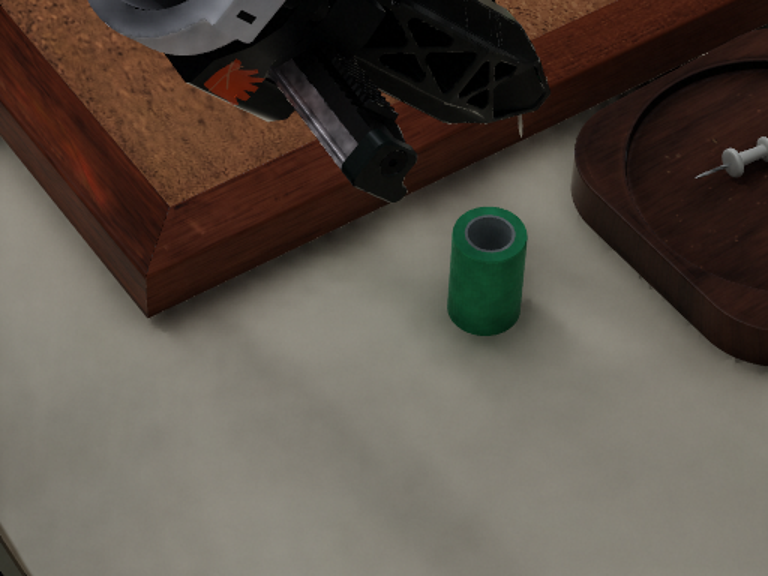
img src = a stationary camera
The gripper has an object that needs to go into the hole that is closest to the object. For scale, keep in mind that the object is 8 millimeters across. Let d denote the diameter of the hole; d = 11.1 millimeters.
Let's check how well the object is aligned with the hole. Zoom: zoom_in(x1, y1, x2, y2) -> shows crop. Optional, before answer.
zoom_in(410, 70, 640, 300)
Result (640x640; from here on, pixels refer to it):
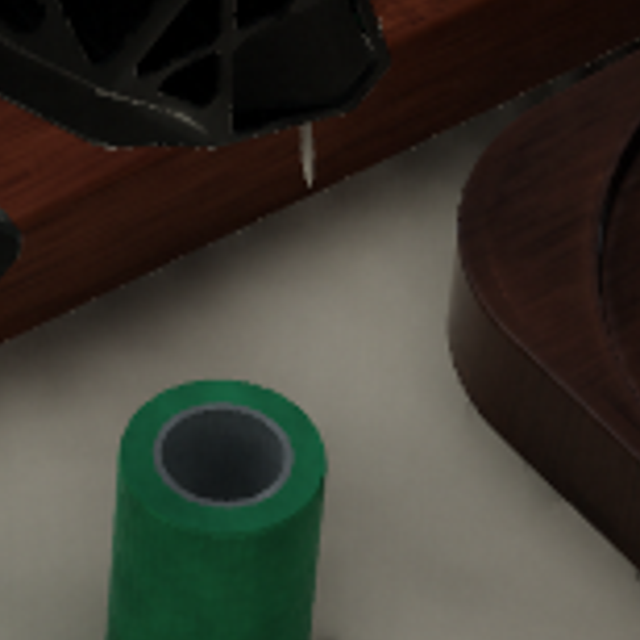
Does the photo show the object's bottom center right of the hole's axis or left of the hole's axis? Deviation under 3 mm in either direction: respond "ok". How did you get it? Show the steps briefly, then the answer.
Bottom at (309, 186), hole at (223, 455)
Gap along the axis ≈ 29.2 mm
Pushed straight in, it lands at (288, 414)
Its miss has a component of 61.9 px right
Scale that way ≈ 11.17 px/mm
Offset = 61.9 / 11.17 = 5.5 mm
Final answer: Right
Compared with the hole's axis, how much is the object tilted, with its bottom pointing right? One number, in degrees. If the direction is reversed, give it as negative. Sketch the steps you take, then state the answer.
Bottom at (309, 186)
10 mm back along its center line: (304, 102)
If it were straight, that would be at (317, 104)
The difference has a component of 12.9 px left
At about 11.61 px/mm, that's 12.9 / 11.61 = 1.1 mm
Its top leans asin(1.1 / 10) = 6° that way, so its bottom points right
Final answer: 6
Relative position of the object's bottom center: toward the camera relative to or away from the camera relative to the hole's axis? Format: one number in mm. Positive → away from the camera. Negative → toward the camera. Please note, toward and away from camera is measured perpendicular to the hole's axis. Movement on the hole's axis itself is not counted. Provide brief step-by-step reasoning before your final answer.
Bottom at (309, 186), hole at (223, 455)
Gap along the axis ≈ 29.2 mm
Pushed straight in, it lands at (288, 414)
Its miss has a component of 46.6 px away from the camera
Scale that way ≈ 8.29 px/mm
Offset = 46.6 / 8.29 = 5.6 mm
Final answer: 5.6
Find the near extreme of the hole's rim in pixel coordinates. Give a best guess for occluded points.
(218, 501)
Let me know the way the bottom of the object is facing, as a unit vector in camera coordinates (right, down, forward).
[0.08, 0.67, 0.73]
